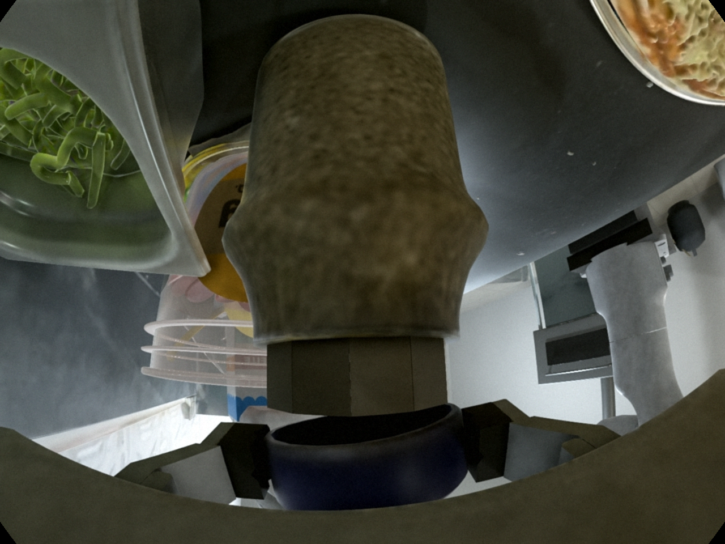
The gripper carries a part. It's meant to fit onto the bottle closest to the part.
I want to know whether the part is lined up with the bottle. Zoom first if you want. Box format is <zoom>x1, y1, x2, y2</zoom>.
<zoom>190, 214, 520, 544</zoom>
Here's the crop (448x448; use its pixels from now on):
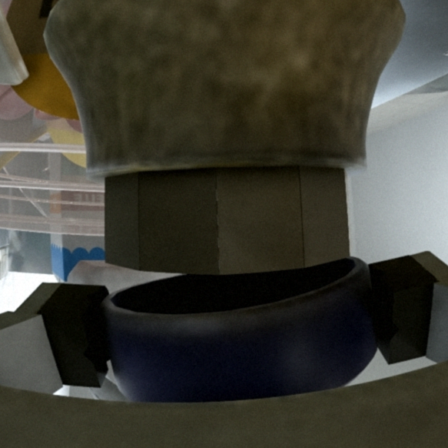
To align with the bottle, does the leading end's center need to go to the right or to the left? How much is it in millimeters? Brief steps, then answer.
Leading end at (233, 282), bottle at (229, 258)
Gap along the axis ≈ 5.7 mm
Pushed straight on, it lands at (232, 256)
Its miss has a component of 2.5 px to the right
Scale that way ≈ 4.78 px/mm
Offset = 2.5 / 4.78 = 0.5 mm
Answer: left, 0.5 mm
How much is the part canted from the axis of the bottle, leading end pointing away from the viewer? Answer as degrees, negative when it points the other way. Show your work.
Leading end at (233, 282)
20 mm back along its center line: (247, 365)
If it were straight, that would be at (236, 366)
The difference has a component of 0.4 px away from the viewer
At about 1.51 px/mm, that's 0.4 / 1.51 = 0.3 mm
Its tail end leans asin(0.3 / 20) = 1° that way, so its leading end points toward the viewer
Answer: -1
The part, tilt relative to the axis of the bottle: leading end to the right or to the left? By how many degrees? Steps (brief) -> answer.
Leading end at (233, 282)
20 mm back along its center line: (247, 365)
If it were straight, that would be at (236, 366)
The difference has a component of 11.0 px to the right
At about 4.63 px/mm, that's 11.0 / 4.63 = 2.4 mm
Its tail end leans asin(2.4 / 20) = 7° that way, so its leading end points to the left
Answer: left, 7 degrees
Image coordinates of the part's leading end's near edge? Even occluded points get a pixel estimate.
(235, 313)
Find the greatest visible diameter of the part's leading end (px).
271 px
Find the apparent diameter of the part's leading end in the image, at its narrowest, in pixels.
47 px
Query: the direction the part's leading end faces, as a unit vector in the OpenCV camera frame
[-0.15, -0.94, 0.31]
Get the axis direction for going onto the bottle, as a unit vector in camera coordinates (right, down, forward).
[-0.04, -0.94, 0.33]
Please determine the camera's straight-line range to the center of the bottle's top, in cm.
8.7 cm
